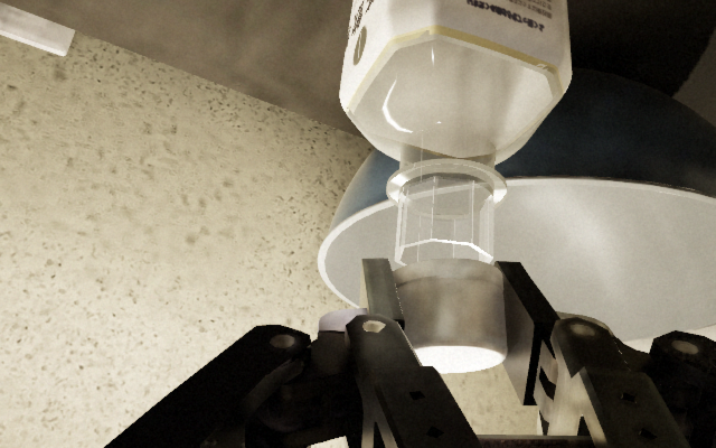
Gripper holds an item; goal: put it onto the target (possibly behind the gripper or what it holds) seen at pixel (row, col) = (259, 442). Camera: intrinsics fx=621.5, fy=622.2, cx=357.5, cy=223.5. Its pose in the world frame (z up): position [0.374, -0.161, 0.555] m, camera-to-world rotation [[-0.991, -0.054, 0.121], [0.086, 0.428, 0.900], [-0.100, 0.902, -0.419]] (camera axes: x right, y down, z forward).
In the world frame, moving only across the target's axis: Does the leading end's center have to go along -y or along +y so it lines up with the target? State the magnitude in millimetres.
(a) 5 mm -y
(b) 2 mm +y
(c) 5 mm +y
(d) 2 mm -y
a
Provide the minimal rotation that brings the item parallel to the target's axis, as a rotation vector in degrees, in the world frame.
[-1, 6, 0]
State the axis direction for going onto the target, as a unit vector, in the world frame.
[0.00, 0.00, -1.00]
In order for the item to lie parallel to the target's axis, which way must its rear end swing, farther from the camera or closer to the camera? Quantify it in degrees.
farther, 1.4 degrees
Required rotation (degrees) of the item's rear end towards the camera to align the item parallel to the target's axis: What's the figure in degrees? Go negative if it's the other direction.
-1.4
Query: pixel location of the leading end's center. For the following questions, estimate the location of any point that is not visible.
(442, 280)
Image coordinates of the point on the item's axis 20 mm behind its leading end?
(447, 354)
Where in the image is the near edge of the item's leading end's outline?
(443, 257)
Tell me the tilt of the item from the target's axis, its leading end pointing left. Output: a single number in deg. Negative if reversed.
5.8
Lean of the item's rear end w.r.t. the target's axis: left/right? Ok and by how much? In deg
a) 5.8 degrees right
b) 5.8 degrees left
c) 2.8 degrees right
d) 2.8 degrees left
a
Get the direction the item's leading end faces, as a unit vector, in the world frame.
[0.10, 0.03, -0.99]
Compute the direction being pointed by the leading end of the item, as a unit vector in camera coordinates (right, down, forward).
[0.00, -0.89, 0.45]
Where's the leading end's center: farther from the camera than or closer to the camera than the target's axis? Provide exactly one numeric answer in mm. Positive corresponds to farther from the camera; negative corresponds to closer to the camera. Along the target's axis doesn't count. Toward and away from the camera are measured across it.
5
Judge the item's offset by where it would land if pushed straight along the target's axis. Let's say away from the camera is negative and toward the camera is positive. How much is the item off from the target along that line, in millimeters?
-5 mm
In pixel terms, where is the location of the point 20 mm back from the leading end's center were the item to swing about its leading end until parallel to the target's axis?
(439, 354)
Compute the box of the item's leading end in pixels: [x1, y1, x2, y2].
[384, 257, 503, 300]
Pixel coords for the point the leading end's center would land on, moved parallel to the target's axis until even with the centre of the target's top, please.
(443, 266)
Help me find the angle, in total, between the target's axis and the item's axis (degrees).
6.0 degrees
